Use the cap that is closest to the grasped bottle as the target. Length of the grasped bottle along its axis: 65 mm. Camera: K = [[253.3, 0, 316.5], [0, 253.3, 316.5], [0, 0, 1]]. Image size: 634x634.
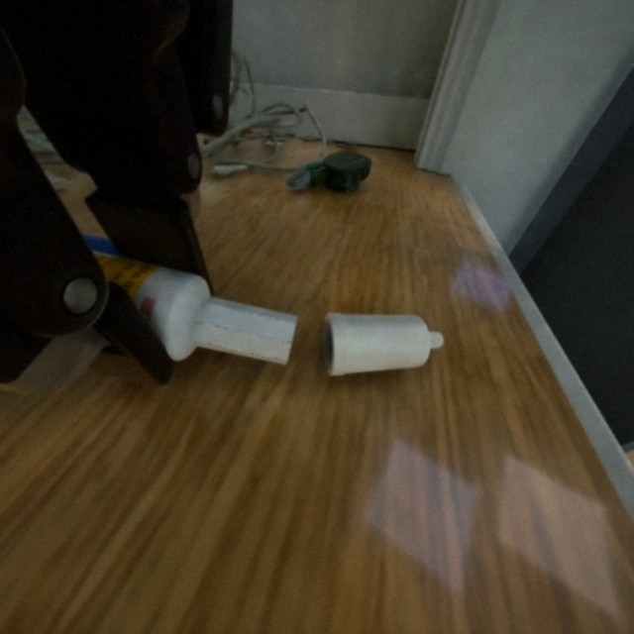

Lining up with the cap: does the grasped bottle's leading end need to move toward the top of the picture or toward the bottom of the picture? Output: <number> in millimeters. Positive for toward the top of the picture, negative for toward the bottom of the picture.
-1.6
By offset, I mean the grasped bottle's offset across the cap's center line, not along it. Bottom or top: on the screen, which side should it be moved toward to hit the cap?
bottom
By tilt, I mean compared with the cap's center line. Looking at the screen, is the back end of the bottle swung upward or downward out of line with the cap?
upward
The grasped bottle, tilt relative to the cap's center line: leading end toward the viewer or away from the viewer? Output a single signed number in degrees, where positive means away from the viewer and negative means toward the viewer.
0
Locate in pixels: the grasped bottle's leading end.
(292, 340)
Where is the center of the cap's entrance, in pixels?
(328, 344)
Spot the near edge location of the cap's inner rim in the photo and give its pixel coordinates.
(332, 344)
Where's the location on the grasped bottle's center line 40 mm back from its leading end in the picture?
(156, 310)
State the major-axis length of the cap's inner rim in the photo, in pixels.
52 px
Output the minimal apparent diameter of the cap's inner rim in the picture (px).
8 px
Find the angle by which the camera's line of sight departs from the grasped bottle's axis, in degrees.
90 degrees
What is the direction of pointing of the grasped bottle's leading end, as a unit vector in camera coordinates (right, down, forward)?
[0.97, 0.22, 0.08]
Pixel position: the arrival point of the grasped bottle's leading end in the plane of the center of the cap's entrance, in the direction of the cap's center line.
(329, 339)
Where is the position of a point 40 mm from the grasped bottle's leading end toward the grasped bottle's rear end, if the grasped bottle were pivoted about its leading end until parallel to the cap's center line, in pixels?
(150, 345)
